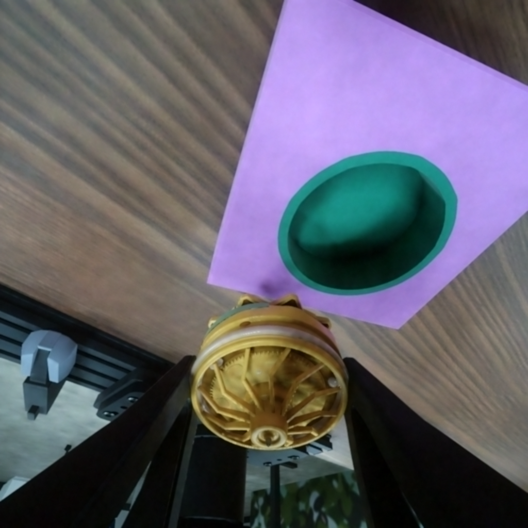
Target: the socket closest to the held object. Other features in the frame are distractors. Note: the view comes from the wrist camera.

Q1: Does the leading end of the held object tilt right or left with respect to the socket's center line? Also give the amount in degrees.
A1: left, 3°
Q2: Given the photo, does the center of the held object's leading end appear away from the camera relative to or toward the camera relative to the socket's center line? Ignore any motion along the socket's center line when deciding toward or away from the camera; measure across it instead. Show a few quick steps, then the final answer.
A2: Leading end at (269, 345), socket at (363, 237)
Gap along the axis ≈ 23.0 mm
Pushed straight in, it lands at (269, 300)
Its miss has a component of 48.0 px away from the camera
Scale that way ≈ 1.79 px/mm
Offset = 48.0 / 1.79 = 26.8 mm
Answer: away
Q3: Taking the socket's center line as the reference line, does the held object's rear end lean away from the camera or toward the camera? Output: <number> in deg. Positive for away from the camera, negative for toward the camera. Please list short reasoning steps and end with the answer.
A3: If it were straight, the held object would be seen about 57° from end-on
It's seen about 42° from end-on
Its rear end leans 57 - 42 = 15° toward the camera, so its leading end points away from the camera
Answer: -15
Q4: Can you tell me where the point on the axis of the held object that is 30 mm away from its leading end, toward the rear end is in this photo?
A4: (269, 417)
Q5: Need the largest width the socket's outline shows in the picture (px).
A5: 164 px
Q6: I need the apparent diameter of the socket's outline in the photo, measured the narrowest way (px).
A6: 119 px
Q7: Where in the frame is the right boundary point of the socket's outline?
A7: (445, 223)
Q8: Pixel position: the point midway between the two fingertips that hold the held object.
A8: (269, 372)
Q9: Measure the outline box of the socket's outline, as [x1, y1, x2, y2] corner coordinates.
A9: [287, 163, 445, 289]
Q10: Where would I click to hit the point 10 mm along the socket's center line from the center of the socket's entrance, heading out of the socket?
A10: (370, 254)
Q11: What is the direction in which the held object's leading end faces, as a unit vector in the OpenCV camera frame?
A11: [0.02, -0.43, 0.90]
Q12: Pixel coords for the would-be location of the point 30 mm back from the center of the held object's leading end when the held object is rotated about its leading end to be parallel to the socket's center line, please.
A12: (269, 431)
